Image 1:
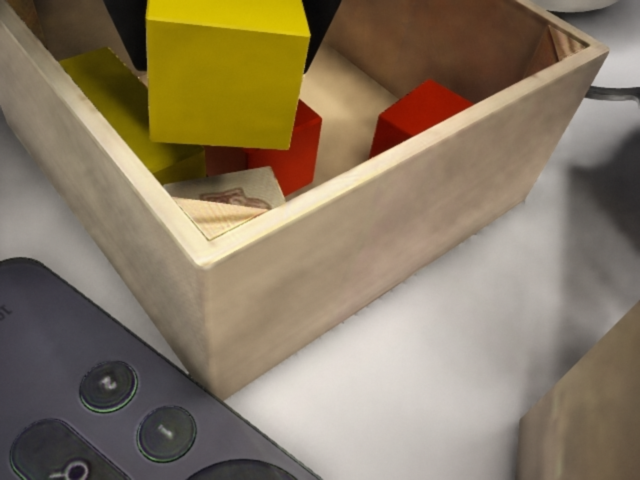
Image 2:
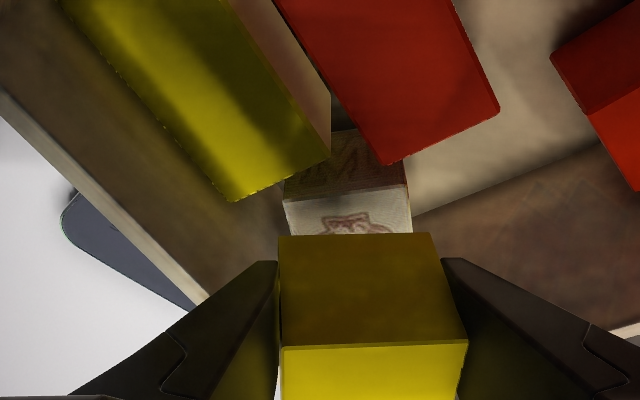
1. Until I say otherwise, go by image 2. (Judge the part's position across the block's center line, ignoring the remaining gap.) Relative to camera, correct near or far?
Far
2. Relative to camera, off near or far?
Near
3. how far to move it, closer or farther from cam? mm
farther, 10.0 mm
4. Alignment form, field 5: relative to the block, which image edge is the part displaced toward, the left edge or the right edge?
Left edge
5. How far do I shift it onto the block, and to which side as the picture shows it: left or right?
1.0 mm to the right
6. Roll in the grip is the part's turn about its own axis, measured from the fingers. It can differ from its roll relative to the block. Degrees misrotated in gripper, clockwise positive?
+2°
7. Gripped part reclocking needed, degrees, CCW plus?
+2°
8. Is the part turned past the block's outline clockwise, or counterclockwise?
clockwise
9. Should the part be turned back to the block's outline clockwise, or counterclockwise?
counterclockwise
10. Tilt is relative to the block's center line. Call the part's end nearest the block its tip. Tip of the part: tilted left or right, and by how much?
Left by 6°
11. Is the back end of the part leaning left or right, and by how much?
Right, 6°
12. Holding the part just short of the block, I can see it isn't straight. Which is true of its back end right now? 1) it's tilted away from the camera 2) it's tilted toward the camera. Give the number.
2
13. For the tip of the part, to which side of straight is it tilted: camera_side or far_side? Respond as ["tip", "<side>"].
["tip", "far_side"]
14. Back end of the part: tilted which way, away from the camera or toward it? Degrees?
Toward the camera, 3°
